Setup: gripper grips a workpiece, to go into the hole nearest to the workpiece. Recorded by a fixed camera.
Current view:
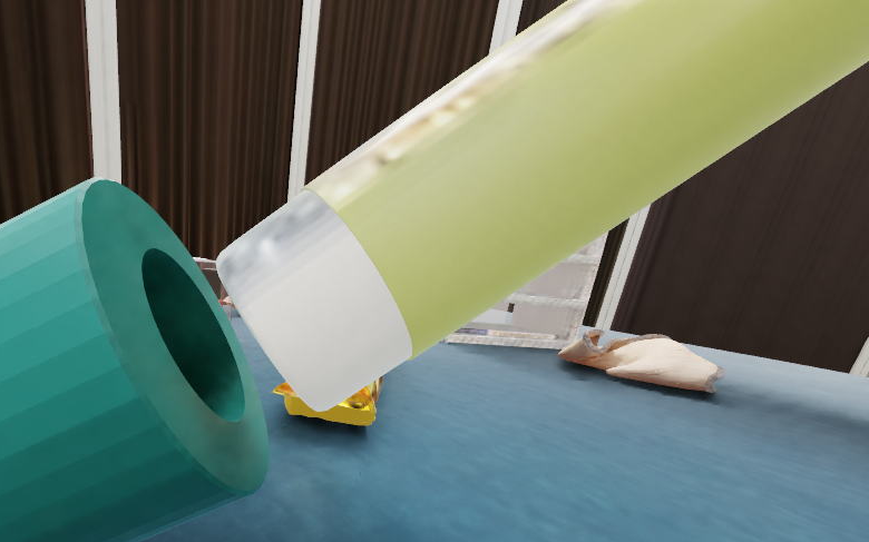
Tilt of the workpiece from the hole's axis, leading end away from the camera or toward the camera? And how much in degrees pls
Toward, 2 degrees
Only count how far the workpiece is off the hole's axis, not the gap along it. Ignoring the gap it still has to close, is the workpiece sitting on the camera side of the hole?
Yes
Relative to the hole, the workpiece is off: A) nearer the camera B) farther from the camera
A
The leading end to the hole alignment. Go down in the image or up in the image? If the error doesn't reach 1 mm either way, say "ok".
Up
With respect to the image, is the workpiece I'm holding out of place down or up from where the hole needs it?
down
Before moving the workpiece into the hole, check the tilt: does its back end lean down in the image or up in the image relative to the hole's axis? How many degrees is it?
Up, 9 degrees
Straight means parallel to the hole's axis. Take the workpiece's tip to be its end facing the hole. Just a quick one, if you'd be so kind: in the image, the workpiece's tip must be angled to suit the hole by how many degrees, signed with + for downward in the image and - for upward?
-9°
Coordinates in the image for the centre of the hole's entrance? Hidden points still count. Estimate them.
(201, 336)
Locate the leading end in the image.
(267, 337)
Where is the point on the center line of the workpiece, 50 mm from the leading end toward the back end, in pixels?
(489, 188)
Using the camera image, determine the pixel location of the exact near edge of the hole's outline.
(166, 347)
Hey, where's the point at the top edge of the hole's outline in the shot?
(158, 249)
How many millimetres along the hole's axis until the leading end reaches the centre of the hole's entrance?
13.0 mm
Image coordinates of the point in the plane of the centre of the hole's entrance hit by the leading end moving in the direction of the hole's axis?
(207, 365)
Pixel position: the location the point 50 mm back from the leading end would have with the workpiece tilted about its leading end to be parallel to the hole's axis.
(514, 225)
